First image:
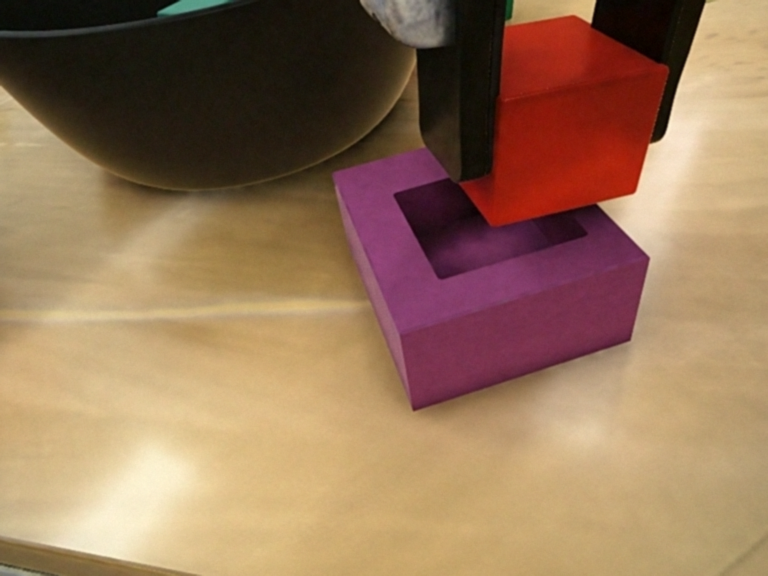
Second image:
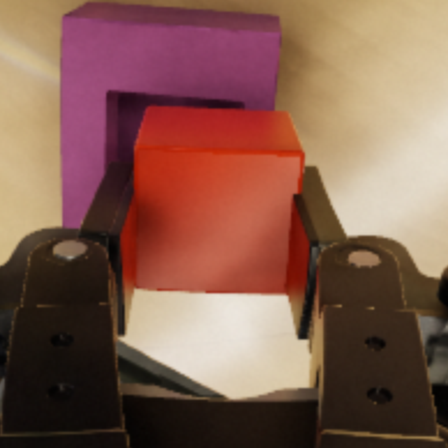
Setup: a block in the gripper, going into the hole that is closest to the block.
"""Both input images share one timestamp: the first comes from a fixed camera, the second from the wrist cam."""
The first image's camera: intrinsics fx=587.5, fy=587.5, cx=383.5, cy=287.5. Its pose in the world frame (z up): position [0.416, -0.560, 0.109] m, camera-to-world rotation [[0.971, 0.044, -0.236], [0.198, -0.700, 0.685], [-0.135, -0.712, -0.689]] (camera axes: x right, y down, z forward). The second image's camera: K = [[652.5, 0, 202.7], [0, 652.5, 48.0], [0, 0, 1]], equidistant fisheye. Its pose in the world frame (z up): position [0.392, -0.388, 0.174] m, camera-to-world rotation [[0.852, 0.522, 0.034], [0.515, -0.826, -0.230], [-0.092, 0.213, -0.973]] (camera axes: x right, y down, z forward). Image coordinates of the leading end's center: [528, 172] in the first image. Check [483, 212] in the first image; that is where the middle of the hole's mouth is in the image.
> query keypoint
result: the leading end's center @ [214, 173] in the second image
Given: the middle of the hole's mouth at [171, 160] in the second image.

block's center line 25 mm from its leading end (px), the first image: [542, 59]
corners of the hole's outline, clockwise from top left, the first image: [392, 193], [519, 157], [590, 235], [439, 280]
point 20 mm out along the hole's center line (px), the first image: [481, 134]
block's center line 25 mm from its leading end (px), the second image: [215, 222]
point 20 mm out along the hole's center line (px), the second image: [158, 195]
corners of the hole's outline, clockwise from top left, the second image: [106, 89], [245, 101], [234, 227], [104, 213]
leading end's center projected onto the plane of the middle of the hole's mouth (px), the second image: [216, 162]
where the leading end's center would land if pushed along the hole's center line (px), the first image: [527, 197]
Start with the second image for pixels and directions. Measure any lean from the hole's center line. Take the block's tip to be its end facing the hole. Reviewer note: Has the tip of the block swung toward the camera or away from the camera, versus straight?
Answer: The tip has swung 2° away from the camera.
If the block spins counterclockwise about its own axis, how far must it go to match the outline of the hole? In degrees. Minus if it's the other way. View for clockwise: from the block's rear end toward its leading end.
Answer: -1
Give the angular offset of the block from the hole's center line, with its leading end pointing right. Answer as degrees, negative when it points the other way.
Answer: -5
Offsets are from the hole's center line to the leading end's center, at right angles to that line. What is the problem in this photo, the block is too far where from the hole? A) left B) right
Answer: B
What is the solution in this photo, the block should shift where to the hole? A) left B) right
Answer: A
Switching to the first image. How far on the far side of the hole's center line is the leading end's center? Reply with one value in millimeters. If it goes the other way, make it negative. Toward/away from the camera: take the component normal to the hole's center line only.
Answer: 5
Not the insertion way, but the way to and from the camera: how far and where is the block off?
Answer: 5 mm too far from the camera
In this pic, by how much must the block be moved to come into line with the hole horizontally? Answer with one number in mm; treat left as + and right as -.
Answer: +10 mm
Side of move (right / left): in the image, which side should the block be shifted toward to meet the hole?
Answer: Left
